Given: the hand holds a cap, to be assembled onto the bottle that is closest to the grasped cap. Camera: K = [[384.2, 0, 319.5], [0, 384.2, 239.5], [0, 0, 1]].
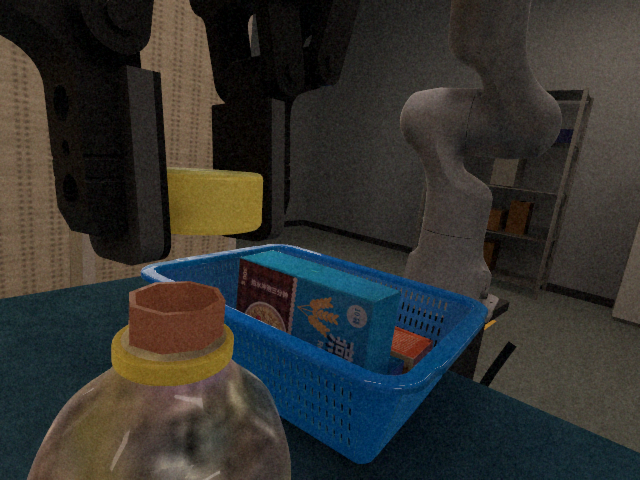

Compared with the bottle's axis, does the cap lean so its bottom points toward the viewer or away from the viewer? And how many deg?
Toward, 2 deg
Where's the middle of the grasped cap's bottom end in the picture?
(201, 225)
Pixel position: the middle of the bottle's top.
(177, 296)
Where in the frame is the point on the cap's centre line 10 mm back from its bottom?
(202, 185)
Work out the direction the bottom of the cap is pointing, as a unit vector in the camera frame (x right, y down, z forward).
[-0.07, 0.98, 0.18]
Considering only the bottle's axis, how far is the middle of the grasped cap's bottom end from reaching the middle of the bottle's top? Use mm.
19 mm
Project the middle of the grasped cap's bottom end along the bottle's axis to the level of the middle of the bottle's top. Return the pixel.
(197, 297)
